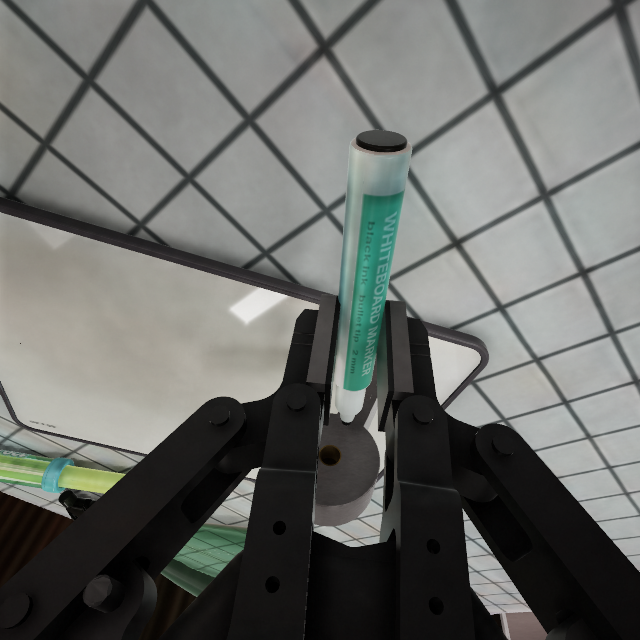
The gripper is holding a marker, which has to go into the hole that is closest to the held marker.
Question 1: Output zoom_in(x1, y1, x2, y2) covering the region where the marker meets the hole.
zoom_in(290, 370, 390, 470)
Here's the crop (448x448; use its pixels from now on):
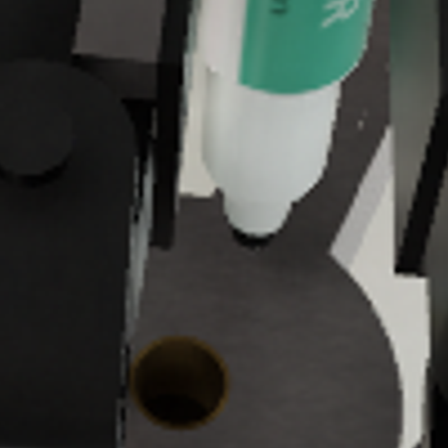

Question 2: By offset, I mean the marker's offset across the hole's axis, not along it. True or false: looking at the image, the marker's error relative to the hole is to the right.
True
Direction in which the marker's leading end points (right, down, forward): [-0.02, 0.73, 0.68]
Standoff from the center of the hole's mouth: 2.3 mm
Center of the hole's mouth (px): (179, 382)
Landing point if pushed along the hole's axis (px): (249, 258)
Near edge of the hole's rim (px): (174, 424)

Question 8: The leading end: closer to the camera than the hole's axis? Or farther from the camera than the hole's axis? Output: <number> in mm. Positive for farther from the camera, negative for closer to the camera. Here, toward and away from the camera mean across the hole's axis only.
+14.4

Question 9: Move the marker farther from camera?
No

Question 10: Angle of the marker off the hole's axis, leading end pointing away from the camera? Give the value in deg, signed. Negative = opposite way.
-0.1
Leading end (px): (251, 246)
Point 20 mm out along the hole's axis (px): (190, 269)
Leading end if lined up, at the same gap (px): (180, 370)
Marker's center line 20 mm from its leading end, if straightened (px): (267, 128)
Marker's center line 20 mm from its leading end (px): (266, 127)
